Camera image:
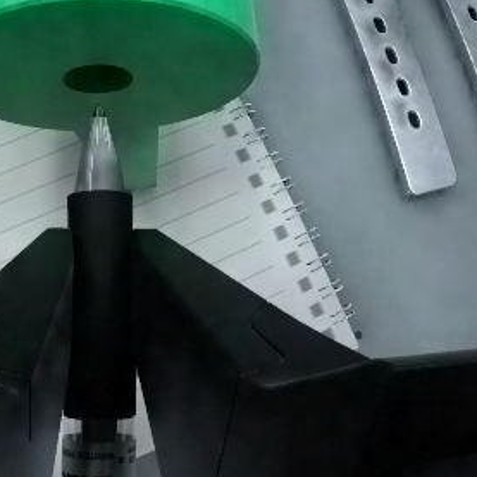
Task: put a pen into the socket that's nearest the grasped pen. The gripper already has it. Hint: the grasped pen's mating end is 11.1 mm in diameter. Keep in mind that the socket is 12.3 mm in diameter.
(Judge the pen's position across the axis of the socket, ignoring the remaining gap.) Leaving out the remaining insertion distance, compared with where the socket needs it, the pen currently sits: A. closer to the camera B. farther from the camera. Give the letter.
B

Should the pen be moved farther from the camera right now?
No

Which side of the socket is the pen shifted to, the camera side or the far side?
The far side, 4.6 mm.
